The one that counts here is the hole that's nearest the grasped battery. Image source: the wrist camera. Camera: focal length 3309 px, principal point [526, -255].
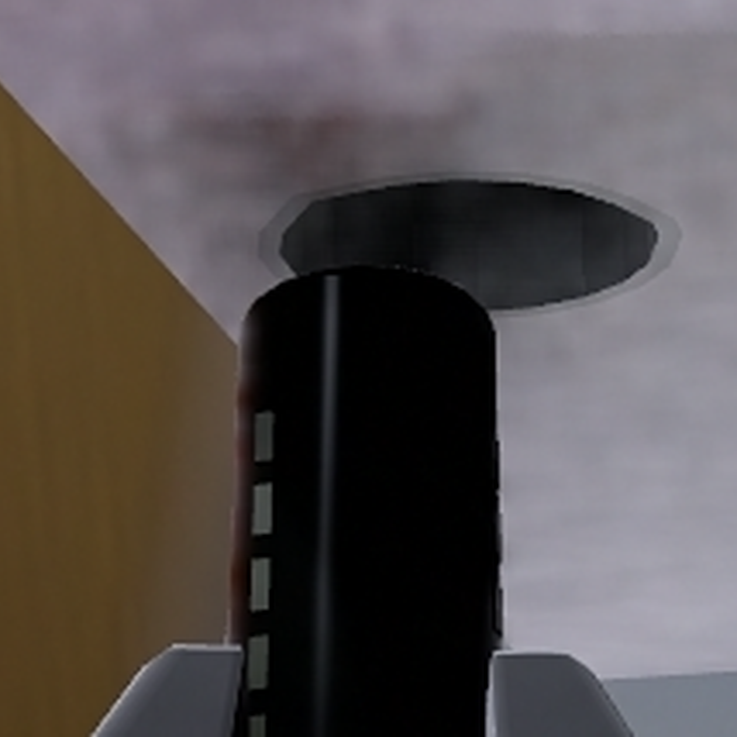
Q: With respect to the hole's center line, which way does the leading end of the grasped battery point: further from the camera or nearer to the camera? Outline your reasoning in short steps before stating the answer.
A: If it were straight, the grasped battery would be seen about 71° from end-on
It's seen about 60° from end-on
Its rear end leans 71 - 60 = 11° nearer to the camera, so its leading end points further from the camera
=> further
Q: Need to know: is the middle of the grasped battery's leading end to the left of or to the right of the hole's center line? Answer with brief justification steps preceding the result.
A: Leading end at [366, 296], hole at [464, 249]
Gap along the axis ≈ 1.4 mm
Pushed straight in, it lands at [367, 262]
Its miss has a component of 96.7 px to the left
Scale that way ≈ 24.84 px/mm
Offset = 96.7 / 24.84 = 3.9 mm
=> left
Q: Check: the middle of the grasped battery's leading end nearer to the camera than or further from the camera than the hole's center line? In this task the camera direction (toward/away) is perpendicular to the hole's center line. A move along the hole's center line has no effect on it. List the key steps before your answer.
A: Leading end at [366, 296], hole at [464, 249]
Gap along the axis ≈ 1.4 mm
Pushed straight in, it lands at [367, 262]
Its miss has a component of 13.2 px further from the camera
Scale that way ≈ 8.64 px/mm
Offset = 13.2 / 8.64 = 1.5 mm
=> further
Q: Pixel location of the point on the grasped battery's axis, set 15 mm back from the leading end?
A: [364, 649]
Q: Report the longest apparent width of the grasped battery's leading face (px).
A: 247 px
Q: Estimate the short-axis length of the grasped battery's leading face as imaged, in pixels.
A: 124 px
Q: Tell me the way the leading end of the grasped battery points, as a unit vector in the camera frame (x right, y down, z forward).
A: [-0.02, -0.77, 0.63]
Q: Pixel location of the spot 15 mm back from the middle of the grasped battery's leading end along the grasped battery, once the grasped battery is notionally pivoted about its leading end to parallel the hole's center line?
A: [362, 672]
